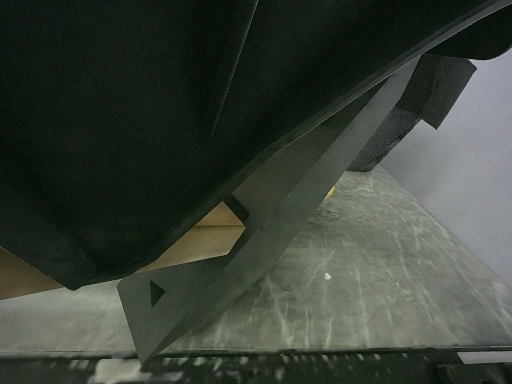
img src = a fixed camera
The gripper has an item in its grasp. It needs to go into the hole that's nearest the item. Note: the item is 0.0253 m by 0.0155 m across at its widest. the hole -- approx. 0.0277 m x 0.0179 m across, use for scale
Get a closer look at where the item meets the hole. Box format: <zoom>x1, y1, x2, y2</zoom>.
<zoom>150, 130, 320, 300</zoom>
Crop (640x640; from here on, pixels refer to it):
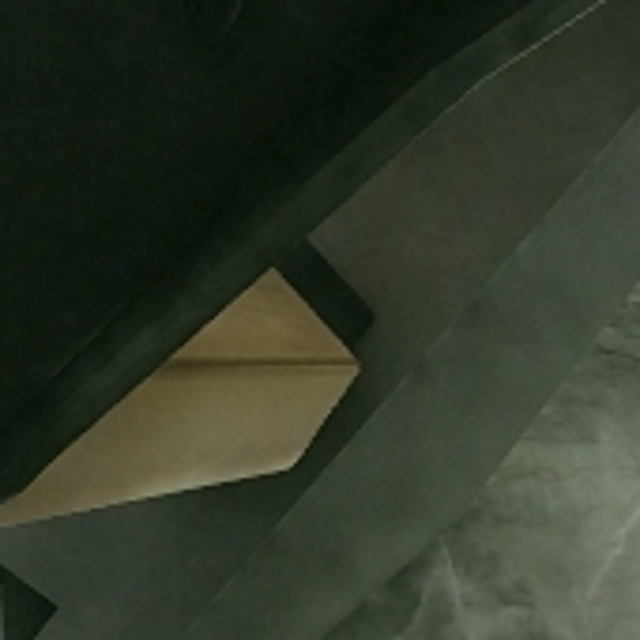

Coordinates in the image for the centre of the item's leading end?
(270, 345)

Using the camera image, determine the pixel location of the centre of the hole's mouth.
(270, 295)

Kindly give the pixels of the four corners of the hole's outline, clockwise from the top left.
(252, 179), (378, 317), (289, 423), (181, 276)

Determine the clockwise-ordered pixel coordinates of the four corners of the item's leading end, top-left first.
(249, 235), (367, 365), (294, 471), (192, 329)

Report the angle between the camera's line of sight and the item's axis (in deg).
45 degrees

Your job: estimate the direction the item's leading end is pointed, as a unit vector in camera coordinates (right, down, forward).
[0.55, 0.17, 0.82]

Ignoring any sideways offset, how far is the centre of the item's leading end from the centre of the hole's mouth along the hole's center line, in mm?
4.1 mm

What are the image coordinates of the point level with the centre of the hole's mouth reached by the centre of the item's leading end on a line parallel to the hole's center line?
(290, 345)

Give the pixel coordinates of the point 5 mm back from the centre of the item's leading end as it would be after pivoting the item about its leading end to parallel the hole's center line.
(242, 345)

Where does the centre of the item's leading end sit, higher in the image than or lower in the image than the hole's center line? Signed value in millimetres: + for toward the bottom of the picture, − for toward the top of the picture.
6.3

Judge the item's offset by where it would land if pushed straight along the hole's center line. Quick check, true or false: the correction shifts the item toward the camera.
False

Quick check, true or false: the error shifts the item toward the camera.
True

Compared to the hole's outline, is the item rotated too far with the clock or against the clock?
against

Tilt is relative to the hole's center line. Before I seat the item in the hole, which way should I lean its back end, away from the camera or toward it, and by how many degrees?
Toward the camera, by 7 degrees.

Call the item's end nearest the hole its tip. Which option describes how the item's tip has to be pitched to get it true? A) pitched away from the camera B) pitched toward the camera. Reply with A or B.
A

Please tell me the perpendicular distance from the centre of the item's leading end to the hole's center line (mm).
7.3 mm
